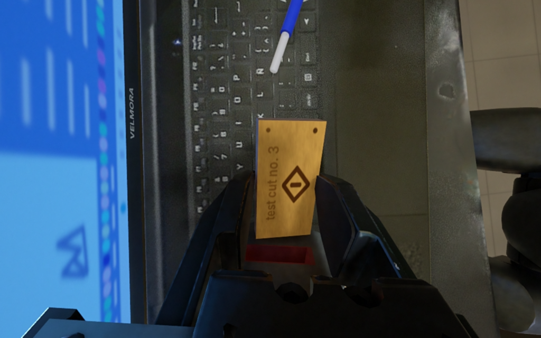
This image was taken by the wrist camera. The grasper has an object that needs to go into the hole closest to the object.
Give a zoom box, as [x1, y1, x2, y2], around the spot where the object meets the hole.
[160, 80, 400, 320]
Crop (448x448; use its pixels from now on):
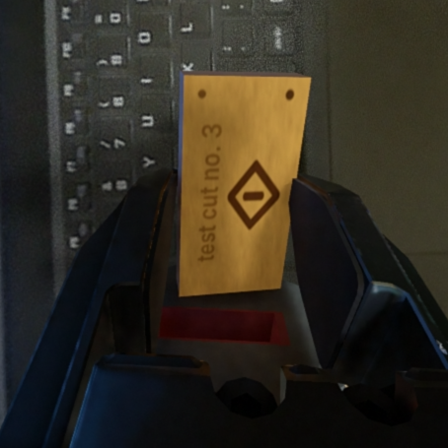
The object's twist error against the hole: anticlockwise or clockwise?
The twist error is anticlockwise.
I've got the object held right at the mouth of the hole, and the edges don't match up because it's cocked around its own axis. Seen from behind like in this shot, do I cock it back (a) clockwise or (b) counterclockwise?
a
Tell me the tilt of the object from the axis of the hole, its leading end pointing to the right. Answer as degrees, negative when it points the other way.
1
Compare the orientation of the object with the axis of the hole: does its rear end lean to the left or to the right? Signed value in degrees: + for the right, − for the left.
-1
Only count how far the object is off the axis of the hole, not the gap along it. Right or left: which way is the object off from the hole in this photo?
It's off to the right.
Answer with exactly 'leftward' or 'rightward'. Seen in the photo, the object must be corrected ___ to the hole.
leftward
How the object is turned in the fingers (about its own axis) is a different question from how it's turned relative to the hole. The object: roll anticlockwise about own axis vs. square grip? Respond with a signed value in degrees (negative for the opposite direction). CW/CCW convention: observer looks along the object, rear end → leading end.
11
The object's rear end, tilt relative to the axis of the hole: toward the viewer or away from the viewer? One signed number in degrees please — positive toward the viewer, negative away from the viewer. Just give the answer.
1
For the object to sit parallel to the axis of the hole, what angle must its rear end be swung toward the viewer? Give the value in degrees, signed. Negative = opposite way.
-1
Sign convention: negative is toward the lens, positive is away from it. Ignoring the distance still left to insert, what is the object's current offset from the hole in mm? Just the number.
14.8
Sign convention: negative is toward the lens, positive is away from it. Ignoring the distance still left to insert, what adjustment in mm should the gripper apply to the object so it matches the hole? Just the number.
-14.8
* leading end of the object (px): [227, 283]
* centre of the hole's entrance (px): [217, 324]
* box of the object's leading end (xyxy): [176, 271, 280, 297]
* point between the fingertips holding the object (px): [236, 177]
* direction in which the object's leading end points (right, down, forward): [-0.04, 0.93, 0.37]
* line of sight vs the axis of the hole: 46°
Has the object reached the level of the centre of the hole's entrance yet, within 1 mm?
no
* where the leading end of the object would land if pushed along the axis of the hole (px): [227, 291]
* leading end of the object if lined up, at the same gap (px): [218, 315]
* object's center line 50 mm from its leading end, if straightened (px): [241, 138]
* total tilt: 1°
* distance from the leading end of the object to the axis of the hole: 15.0 mm
